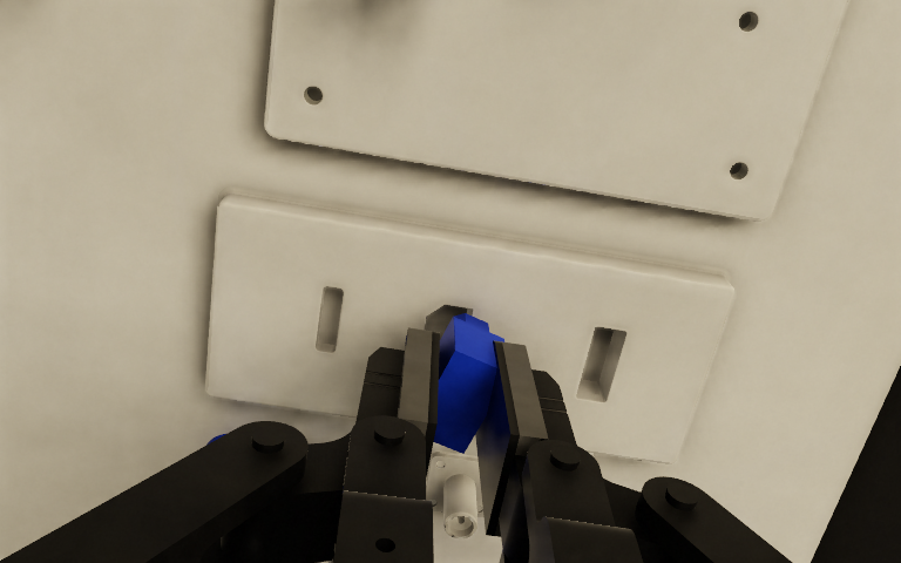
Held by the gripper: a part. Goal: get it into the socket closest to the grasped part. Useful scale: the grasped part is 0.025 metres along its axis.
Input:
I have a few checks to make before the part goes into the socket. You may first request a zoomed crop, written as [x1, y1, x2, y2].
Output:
[360, 280, 540, 460]
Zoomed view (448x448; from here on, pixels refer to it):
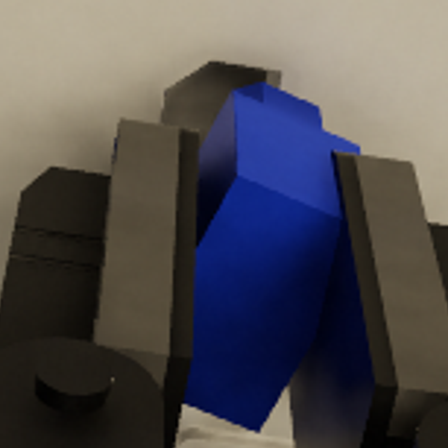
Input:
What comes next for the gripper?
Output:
Shift the part 2.9 mm left. Then push it straight in.
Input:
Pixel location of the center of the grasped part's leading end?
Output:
(240, 163)
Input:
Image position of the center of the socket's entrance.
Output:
(209, 153)
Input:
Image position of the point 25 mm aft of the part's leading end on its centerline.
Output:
(248, 305)
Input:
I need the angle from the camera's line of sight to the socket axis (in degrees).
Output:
28 degrees
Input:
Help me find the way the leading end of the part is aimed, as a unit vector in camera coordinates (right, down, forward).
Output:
[-0.02, -0.39, 0.92]
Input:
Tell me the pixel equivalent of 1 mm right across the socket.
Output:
10.8
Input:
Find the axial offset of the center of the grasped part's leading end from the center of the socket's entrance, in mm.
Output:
1.0 mm
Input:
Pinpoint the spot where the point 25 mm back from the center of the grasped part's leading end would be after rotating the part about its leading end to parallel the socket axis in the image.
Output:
(244, 308)
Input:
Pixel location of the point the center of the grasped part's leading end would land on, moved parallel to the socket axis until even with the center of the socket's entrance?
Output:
(240, 157)
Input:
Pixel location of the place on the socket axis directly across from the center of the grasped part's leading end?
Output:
(209, 158)
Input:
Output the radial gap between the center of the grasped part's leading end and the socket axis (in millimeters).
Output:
3.0 mm
